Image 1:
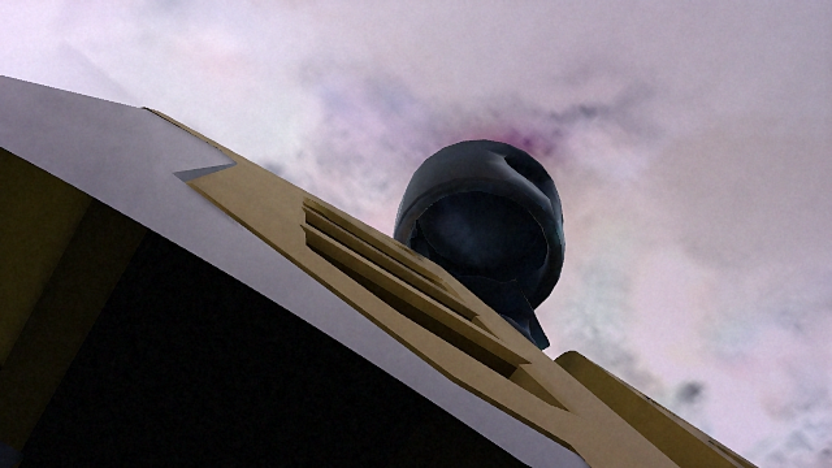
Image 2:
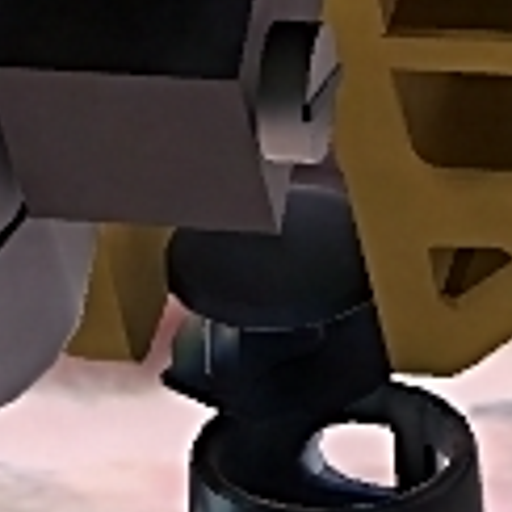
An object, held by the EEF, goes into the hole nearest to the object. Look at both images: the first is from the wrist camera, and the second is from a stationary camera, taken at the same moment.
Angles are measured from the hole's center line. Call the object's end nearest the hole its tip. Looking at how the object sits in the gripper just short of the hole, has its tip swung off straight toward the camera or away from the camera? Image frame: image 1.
Its tip has swung 3.2° away from the camera.
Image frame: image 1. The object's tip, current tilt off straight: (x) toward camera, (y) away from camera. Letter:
y
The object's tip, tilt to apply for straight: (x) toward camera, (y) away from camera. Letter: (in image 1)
x
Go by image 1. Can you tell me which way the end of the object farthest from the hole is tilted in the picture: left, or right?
Right
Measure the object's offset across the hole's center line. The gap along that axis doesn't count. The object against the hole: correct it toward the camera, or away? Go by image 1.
toward the camera
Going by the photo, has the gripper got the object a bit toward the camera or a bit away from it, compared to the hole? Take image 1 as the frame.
A bit away from the camera, 7.7 mm.
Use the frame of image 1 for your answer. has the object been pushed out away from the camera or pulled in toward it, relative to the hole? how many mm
pushed out away from the camera, 7.7 mm
